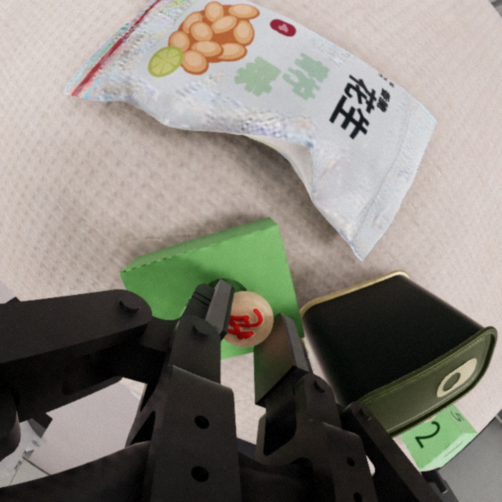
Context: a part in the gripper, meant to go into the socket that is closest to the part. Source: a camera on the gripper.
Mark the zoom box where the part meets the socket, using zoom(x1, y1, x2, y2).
zoom(170, 220, 320, 370)
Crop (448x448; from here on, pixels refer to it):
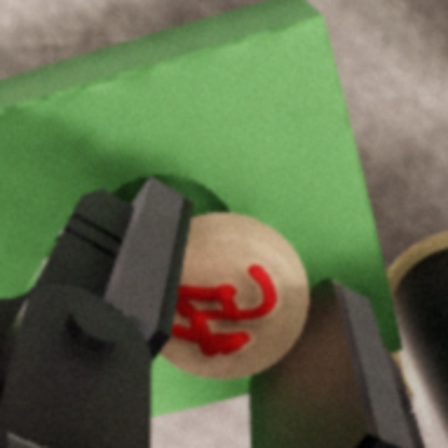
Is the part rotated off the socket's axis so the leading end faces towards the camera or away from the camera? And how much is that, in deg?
away, 3 deg
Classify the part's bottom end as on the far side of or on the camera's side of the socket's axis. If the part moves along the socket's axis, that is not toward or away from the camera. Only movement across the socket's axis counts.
camera's side
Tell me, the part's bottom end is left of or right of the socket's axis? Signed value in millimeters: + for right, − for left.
9.2
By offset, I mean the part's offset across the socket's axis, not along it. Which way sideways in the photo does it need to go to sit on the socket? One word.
left
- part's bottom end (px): x=222, y=282
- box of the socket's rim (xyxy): [91, 175, 238, 306]
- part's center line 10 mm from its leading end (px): x=222, y=313
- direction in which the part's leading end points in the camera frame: [-0.03, -0.20, 0.98]
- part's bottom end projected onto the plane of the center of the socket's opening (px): x=217, y=231
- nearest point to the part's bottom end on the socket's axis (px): x=161, y=295
